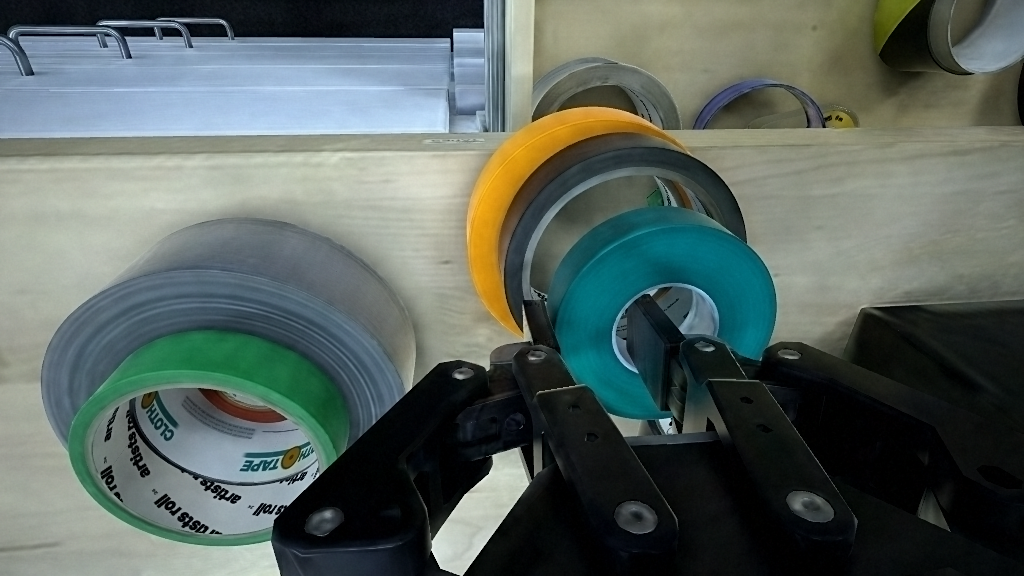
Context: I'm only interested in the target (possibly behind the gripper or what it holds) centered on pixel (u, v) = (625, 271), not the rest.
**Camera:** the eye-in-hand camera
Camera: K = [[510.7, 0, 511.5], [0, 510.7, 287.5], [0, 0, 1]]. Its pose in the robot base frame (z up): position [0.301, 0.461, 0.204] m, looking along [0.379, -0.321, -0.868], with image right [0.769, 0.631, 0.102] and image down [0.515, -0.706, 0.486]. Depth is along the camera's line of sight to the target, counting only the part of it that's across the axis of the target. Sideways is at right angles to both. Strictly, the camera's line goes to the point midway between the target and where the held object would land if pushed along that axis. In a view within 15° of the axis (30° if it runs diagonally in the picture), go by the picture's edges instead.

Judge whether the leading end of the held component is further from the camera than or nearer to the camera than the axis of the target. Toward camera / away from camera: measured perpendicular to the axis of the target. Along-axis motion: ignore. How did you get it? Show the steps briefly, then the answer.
Leading end at [647, 303], target at [625, 271]
Gap along the axis ≈ 17.3 mm
Pushed straight in, it lands at [632, 280]
Its miss has a component of 11.4 px further from the camera
Scale that way ≈ 2.18 px/mm
Offset = 11.4 / 2.18 = 5.2 mm
=> Further
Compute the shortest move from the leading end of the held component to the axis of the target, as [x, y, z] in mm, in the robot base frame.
[-5.1, 1.3, 0.0]
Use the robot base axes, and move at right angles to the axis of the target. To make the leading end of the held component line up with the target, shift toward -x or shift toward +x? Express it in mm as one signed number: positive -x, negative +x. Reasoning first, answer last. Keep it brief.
Move to the right ≈ -0.1 mm, along [0.28, 0.96, 0.00]
Move further from the camera ≈ -5.2 mm, along [0.96, -0.28, 0.00]
x: -0.1 × 0.28 + -5.2 × 0.96 = -5.0 mm
=> 5.0
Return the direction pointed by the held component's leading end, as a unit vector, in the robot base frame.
[0.07, -0.02, -1.00]
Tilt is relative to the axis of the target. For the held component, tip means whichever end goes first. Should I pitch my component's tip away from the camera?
No.
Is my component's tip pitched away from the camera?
Yes.
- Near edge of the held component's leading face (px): [596, 224]
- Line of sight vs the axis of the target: 33 degrees
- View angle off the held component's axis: 33 degrees
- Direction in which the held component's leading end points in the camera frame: [-0.06, -0.43, 0.90]
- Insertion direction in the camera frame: [-0.10, -0.49, 0.87]
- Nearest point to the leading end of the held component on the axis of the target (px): [640, 294]
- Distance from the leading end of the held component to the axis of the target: 5.2 mm
